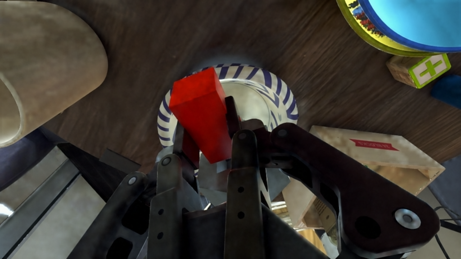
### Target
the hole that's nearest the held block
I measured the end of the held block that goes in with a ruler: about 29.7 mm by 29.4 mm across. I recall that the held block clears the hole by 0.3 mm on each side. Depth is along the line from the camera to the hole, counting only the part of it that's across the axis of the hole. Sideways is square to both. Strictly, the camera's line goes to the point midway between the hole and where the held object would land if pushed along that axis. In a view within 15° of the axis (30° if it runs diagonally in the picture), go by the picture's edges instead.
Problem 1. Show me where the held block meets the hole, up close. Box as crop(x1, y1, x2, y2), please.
crop(160, 70, 290, 200)
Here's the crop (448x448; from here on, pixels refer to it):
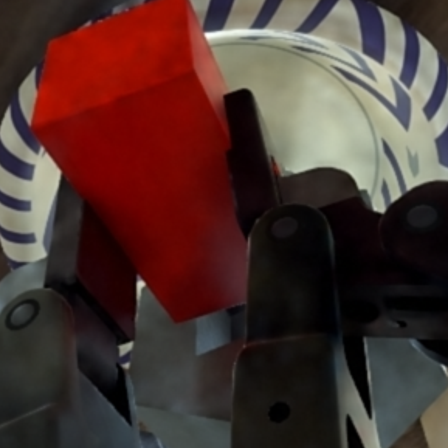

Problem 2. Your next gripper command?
Swing the held block's tail end 4° left and 13° away from the camera, pivoting on its leading end. Shift the held block 1.8 mm toward the camera. Then slide it straight in.

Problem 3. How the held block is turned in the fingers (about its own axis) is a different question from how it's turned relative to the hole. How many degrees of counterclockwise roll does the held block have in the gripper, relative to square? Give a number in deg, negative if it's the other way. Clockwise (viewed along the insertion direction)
-1

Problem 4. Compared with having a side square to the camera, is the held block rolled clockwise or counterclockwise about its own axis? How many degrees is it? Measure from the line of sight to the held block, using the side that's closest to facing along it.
clockwise, 17°
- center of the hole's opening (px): (250, 289)
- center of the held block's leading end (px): (229, 259)
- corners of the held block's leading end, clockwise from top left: (170, 234), (278, 198), (298, 288), (173, 326)
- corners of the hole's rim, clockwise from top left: (197, 273), (299, 228), (314, 308), (194, 357)
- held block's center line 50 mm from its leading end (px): (136, 97)
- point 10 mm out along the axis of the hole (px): (230, 260)
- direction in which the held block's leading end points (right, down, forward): [0.33, 0.67, 0.67]
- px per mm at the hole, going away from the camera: 2.5
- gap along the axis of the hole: 9.4 mm
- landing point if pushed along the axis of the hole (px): (247, 285)
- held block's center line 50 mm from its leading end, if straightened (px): (109, 88)
